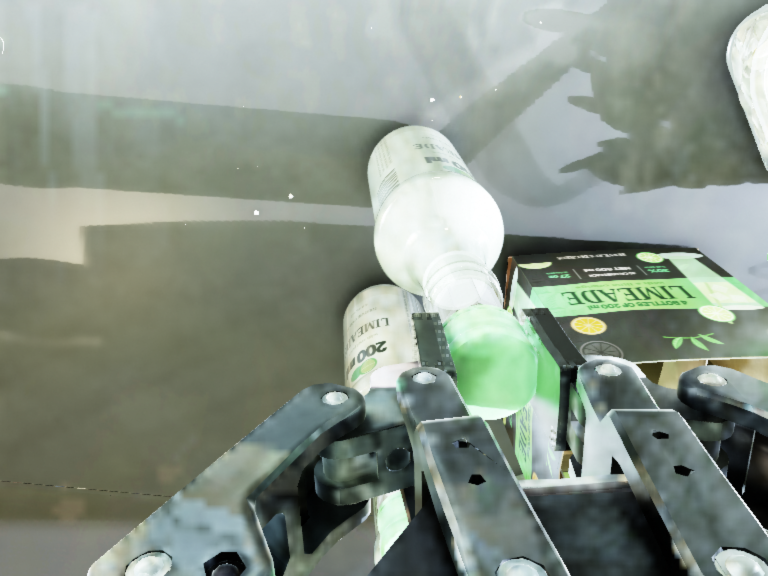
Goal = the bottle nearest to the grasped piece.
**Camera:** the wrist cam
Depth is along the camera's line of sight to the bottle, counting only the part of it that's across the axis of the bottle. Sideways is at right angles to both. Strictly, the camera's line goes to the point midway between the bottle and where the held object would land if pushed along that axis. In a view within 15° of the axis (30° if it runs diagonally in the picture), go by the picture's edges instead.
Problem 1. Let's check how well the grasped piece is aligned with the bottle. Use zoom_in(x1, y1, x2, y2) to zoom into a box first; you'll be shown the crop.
zoom_in(400, 250, 580, 430)
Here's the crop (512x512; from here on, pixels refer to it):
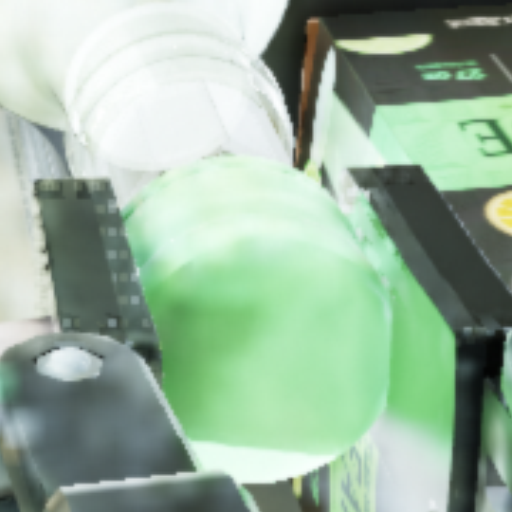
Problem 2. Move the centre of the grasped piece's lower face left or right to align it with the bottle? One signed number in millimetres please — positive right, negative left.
+0.4
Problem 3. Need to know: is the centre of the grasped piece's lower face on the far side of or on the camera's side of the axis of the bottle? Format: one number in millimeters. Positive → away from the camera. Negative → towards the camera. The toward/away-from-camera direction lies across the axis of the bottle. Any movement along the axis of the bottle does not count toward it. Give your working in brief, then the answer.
Leading end at (225, 272), bottle at (211, 225)
Gap along the axis ≈ 11.1 mm
Pushed straight on, it lands at (202, 212)
Its miss has a component of 15.0 px towards the camera
Scale that way ≈ 8.22 px/mm
Offset = 15.0 / 8.22 = 1.8 mm
=> -1.8
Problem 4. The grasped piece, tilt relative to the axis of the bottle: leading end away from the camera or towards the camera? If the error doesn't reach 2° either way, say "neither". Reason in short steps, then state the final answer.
If it were straight, the grasped piece would be seen about 35° from end-on
It's seen about 30° from end-on
Its rear end leans 35 - 30 = 5° towards the camera, so its leading end points away from the camera
=> away
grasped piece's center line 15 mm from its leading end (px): (255, 352)
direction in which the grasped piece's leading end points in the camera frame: [-0.04, -0.38, 0.92]
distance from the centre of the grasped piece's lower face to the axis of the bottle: 1.9 mm
